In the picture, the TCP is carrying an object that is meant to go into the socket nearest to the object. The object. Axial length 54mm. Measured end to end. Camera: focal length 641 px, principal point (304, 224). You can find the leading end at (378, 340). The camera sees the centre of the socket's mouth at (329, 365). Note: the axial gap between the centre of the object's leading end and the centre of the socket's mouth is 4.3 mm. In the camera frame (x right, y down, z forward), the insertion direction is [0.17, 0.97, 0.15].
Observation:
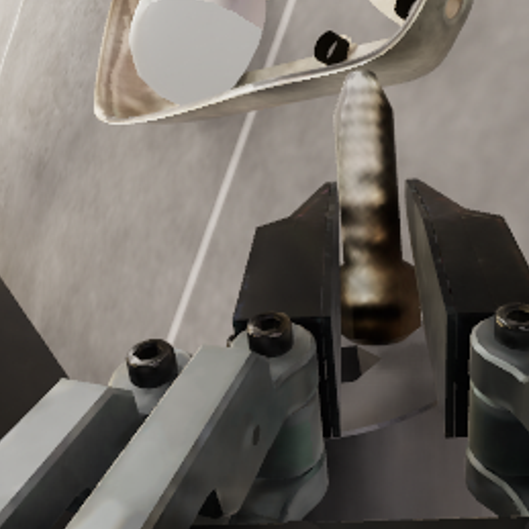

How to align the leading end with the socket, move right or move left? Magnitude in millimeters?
left, 10.8 mm
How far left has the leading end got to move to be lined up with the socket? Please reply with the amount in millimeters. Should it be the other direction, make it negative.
10.8
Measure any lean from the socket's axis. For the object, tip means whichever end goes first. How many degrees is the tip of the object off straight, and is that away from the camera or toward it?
5°, toward the camera
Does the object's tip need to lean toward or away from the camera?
It needs to lean away from the camera.
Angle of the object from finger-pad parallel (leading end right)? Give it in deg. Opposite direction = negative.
1
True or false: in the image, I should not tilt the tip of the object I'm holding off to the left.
True
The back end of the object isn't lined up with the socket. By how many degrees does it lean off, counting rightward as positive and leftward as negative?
+6°
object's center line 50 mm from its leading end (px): (362, 94)
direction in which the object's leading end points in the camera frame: [0.07, 0.99, 0.07]
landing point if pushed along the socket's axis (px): (381, 359)
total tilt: 8°
